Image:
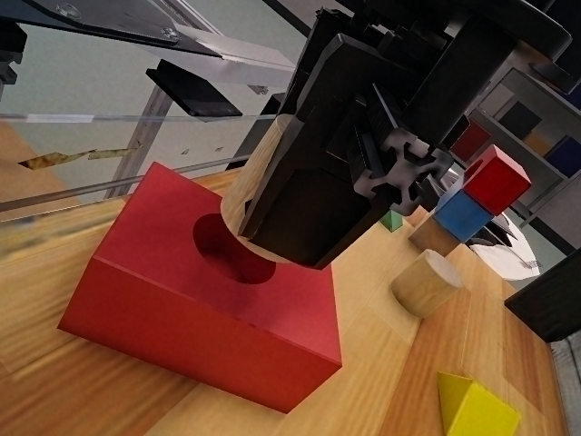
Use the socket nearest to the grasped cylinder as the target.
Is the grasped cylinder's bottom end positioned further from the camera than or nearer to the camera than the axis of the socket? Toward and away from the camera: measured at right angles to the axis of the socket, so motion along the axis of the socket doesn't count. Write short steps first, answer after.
Lower end at (263, 226), socket at (236, 246)
Gap along the axis ≈ 18.0 mm
Pushed straight in, it lands at (233, 266)
Its miss has a component of 17.3 px nearer to the camera
Scale that way ≈ 1.91 px/mm
Offset = 17.3 / 1.91 = 9.1 mm
Answer: nearer

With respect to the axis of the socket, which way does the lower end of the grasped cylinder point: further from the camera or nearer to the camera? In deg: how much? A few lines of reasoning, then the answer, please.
If it were straight, the grasped cylinder would be seen about 58° from end-on
It's seen about 59° from end-on
Its top leans 59 - 58 = 1° further from the camera, so its lower end points nearer to the camera
Answer: 1° nearer

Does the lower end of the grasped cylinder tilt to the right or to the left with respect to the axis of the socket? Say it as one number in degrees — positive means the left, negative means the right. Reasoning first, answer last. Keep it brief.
Lower end at (263, 226)
10 mm back along its center line: (281, 201)
If it were straight, that would be at (281, 201)
The difference has a component of 0.3 px to the right
At about 3.6 px/mm, that's 0.3 / 3.6 = 0.1 mm
Its top leans asin(0.1 / 10) = 1° that way, so its lower end points to the left
Answer: 1
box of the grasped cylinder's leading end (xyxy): [219, 192, 303, 264]
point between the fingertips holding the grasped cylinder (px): (277, 216)
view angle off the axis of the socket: 54°
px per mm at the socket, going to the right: 3.0
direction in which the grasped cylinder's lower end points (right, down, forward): [-0.55, 0.69, 0.46]
